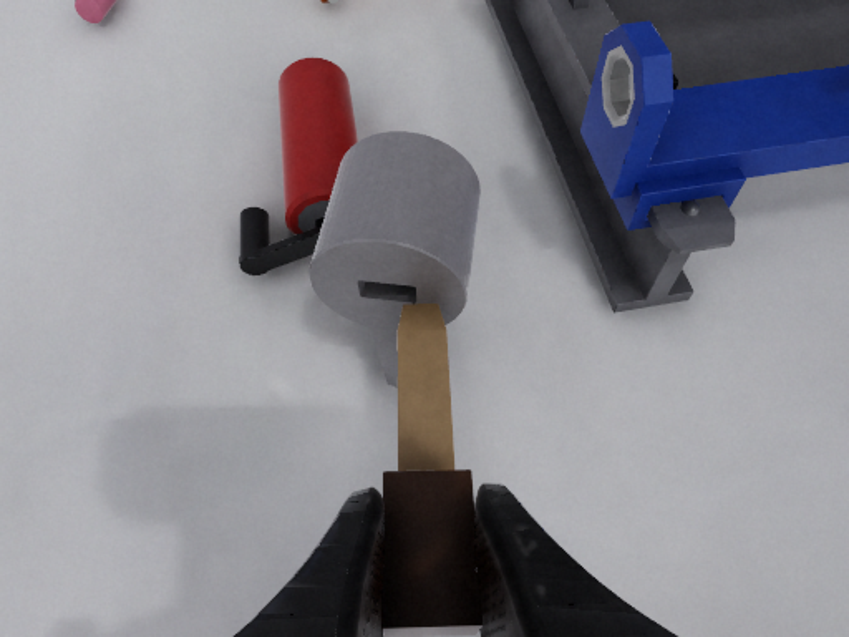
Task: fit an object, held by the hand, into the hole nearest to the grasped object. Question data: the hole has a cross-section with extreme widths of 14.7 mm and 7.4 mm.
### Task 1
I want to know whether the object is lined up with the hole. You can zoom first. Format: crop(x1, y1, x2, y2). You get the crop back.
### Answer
crop(320, 200, 560, 440)
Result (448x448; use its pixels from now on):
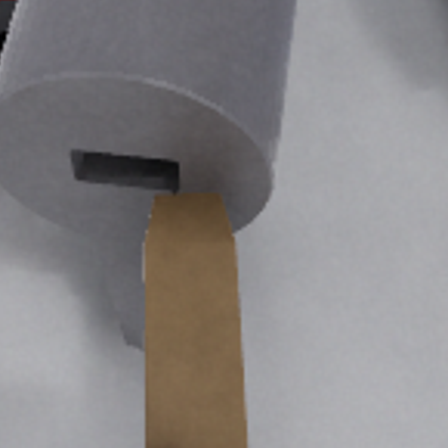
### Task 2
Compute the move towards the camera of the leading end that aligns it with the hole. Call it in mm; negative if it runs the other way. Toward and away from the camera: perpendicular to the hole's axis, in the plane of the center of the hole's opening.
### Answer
1.3
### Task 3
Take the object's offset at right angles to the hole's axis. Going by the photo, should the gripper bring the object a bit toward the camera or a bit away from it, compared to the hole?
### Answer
A bit toward the camera, 1.3 mm.
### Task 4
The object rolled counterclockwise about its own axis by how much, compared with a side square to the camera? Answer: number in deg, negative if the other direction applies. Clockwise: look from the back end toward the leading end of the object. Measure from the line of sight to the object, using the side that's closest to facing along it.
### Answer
-2
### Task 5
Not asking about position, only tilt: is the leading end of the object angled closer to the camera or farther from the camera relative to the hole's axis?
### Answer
Farther
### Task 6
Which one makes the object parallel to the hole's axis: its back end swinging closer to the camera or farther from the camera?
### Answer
Farther
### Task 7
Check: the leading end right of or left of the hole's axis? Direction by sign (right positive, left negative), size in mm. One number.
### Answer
8.9
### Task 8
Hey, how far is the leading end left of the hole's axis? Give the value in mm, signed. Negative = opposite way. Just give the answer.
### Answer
-8.9
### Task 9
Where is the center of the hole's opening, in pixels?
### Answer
(125, 171)
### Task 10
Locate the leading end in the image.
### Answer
(187, 196)
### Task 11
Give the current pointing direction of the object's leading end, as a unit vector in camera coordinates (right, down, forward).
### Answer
[-0.03, -0.82, 0.57]
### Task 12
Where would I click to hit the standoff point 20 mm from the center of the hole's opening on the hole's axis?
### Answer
(98, 302)
